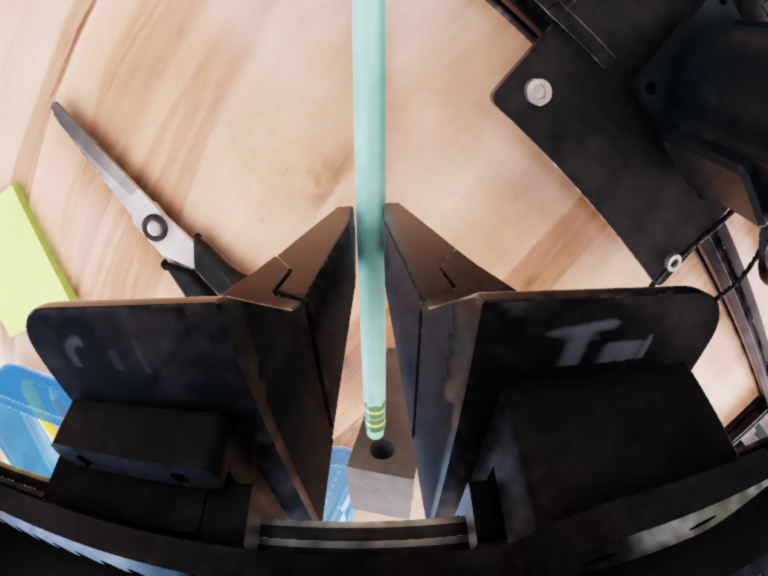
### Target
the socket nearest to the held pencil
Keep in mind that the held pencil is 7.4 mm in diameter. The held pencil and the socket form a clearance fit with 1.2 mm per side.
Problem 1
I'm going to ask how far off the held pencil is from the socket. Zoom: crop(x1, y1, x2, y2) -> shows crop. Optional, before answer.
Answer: crop(310, 370, 440, 500)
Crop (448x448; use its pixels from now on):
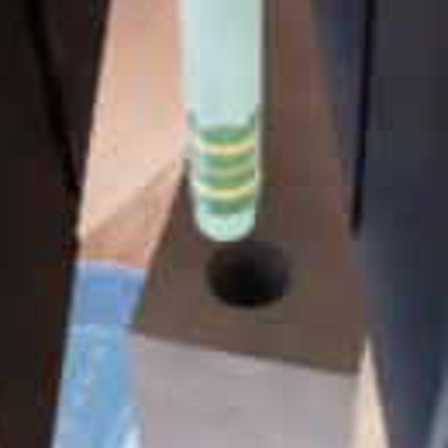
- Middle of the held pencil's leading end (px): (225, 222)
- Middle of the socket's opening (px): (248, 273)
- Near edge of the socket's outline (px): (249, 308)
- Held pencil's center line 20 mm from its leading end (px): (222, 96)
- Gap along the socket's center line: 9 mm
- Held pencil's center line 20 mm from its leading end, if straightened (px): (224, 99)
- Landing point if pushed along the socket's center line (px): (226, 271)
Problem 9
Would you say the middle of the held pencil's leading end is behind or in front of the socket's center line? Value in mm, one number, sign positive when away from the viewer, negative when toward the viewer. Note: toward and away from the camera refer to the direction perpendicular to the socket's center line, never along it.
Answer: 0
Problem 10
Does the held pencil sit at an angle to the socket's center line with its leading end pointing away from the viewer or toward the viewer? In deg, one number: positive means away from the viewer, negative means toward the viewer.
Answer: -1.1
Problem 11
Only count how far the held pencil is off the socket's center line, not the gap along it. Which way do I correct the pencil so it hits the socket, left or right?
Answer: right
